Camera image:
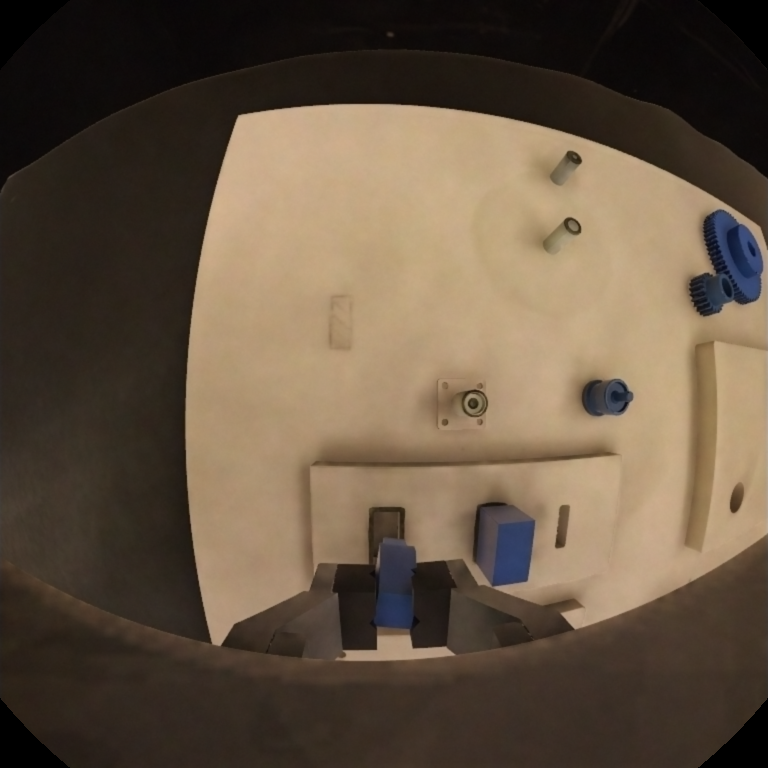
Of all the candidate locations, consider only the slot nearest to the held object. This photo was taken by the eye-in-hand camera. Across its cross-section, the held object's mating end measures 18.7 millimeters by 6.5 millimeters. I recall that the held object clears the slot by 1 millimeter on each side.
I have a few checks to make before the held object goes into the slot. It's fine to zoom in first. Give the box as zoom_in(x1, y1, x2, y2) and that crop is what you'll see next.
zoom_in(290, 470, 460, 640)
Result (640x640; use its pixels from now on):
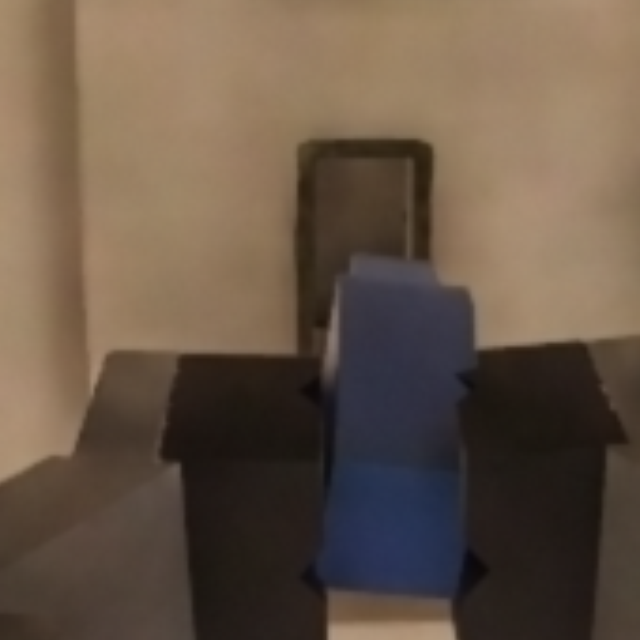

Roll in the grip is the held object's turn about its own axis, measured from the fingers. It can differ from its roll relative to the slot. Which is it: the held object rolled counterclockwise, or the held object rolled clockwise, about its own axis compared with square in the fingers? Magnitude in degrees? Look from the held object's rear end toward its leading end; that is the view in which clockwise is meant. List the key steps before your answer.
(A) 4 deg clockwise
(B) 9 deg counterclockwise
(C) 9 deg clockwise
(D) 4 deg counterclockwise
Across its leading end, its midline runs from [335, 357] to [417, 365]
Square in the fingers, that would run from [335, 362] to [417, 360]
So it's rolled about 9° clockwise
Final answer: C

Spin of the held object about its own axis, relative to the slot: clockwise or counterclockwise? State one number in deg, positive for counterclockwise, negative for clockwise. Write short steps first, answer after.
Across its leading end, its midline runs from [335, 357] to [417, 365]
Matched to the slot, that would run from [335, 361] to [417, 361]
So it's rolled about 8° clockwise
Final answer: -8

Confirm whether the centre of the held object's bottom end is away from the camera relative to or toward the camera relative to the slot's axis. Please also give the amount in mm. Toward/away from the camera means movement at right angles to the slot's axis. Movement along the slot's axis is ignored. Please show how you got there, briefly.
Leading end at [376, 361], slot at [363, 265]
Gap along the axis ≈ 11.7 mm
Pushed straight in, it lands at [370, 304]
Its miss has a component of 39.0 px away from the camera
Scale that way ≈ 10.13 px/mm
Offset = 39.0 / 10.13 = 3.8 mm
Final answer: Away, 3.8 mm

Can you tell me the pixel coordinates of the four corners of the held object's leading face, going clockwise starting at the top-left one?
[352, 252], [435, 261], [399, 462], [319, 454]

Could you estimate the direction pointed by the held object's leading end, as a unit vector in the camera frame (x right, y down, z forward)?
[-0.03, 0.10, 0.99]

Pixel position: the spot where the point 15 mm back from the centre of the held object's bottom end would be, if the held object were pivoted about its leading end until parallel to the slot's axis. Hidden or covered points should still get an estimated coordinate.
[386, 453]
